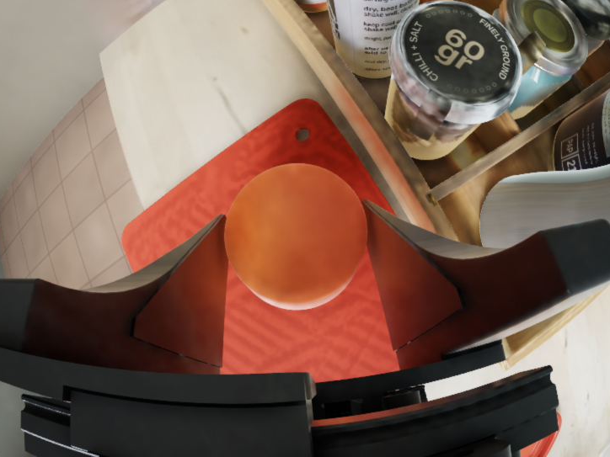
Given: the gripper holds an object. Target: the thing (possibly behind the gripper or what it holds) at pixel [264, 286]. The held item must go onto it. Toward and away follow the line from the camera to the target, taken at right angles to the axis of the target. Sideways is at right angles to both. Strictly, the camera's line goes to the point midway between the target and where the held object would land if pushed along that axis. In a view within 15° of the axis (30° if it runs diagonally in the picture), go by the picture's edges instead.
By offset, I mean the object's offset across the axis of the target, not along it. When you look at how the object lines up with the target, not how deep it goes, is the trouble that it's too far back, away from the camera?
No
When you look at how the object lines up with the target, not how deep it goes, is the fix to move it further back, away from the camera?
Yes
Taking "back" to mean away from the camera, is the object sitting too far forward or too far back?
too far forward
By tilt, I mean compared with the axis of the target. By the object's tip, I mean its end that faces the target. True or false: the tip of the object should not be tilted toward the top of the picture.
False
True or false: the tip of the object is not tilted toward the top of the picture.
True
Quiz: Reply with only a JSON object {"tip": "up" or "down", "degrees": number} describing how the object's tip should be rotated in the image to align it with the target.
{"tip": "up", "degrees": 9.1}
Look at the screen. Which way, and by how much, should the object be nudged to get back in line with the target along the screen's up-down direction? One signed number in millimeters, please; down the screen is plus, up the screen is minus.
+16.0 mm
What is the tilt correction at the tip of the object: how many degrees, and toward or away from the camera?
10.8° toward the camera
